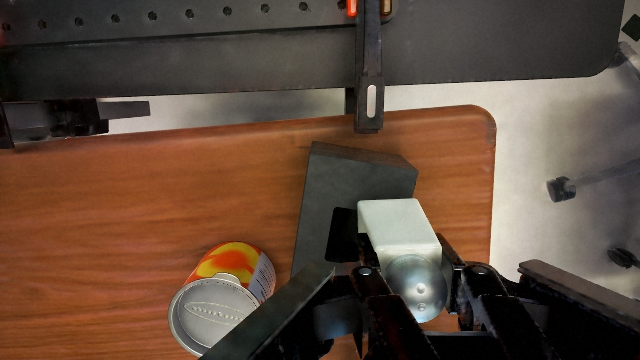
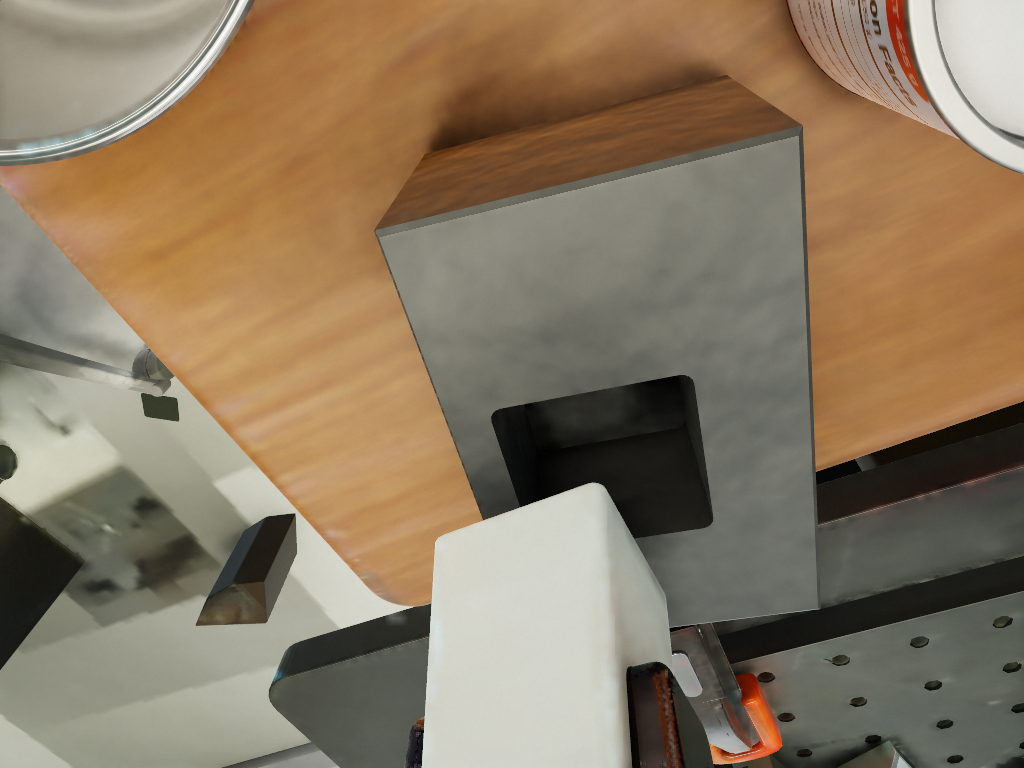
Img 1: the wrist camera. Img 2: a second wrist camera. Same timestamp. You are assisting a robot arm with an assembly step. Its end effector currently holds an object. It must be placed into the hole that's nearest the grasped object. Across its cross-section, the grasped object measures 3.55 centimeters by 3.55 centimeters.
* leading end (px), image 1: (387, 226)
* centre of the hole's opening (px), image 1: (358, 238)
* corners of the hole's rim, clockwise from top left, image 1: (334, 206), (394, 215), (381, 269), (324, 260)
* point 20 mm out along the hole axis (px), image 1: (361, 253)
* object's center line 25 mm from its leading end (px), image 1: (395, 244)
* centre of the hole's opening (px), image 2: (606, 471)
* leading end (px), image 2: (552, 567)
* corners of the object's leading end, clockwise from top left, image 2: (431, 535), (600, 475), (668, 596), (513, 642)
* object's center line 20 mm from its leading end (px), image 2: (555, 654)
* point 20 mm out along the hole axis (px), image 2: (614, 545)
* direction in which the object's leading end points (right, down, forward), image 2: [0.03, -0.54, 0.84]
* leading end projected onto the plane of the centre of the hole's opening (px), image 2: (552, 534)
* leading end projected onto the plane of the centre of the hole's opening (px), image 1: (384, 221)
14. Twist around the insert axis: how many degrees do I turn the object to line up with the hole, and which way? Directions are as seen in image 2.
12.2°, clockwise
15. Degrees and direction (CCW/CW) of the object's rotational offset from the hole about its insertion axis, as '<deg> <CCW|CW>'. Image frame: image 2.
12.2 CCW
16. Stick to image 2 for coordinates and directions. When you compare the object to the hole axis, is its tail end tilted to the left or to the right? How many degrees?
1.2 degrees right
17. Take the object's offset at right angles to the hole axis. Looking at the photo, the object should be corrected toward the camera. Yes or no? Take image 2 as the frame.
Yes
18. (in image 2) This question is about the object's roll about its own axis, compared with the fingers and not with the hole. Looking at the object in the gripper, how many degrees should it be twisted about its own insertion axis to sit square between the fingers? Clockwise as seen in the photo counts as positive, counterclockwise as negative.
1.6°
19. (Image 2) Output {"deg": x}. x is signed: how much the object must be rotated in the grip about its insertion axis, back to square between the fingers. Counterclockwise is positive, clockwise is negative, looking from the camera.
{"deg": -1.6}
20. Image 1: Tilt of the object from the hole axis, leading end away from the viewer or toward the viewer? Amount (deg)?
1.1 degrees away
